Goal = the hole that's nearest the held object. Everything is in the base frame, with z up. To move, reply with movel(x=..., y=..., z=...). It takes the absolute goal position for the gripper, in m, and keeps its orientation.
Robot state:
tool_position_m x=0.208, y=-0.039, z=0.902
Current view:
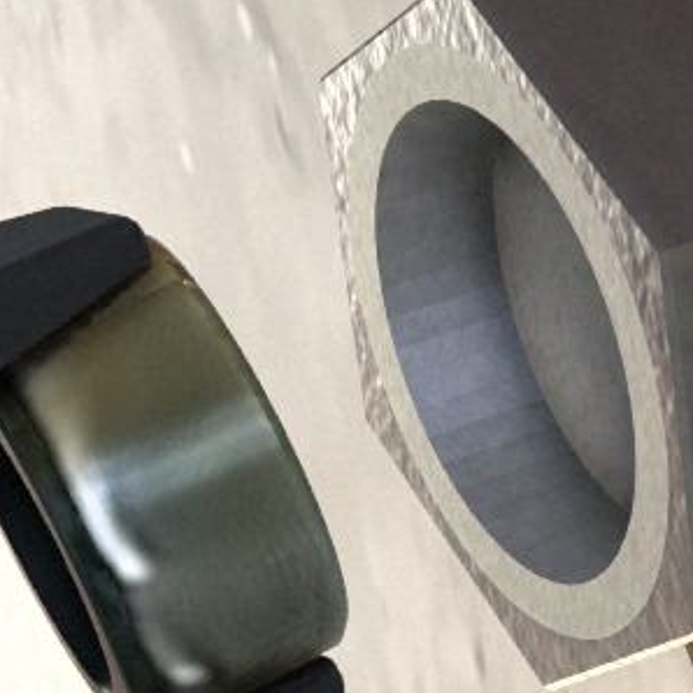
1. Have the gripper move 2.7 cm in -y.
movel(x=0.208, y=-0.066, z=0.902)
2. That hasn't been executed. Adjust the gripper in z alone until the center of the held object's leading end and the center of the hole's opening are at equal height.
movel(x=0.208, y=-0.039, z=0.884)
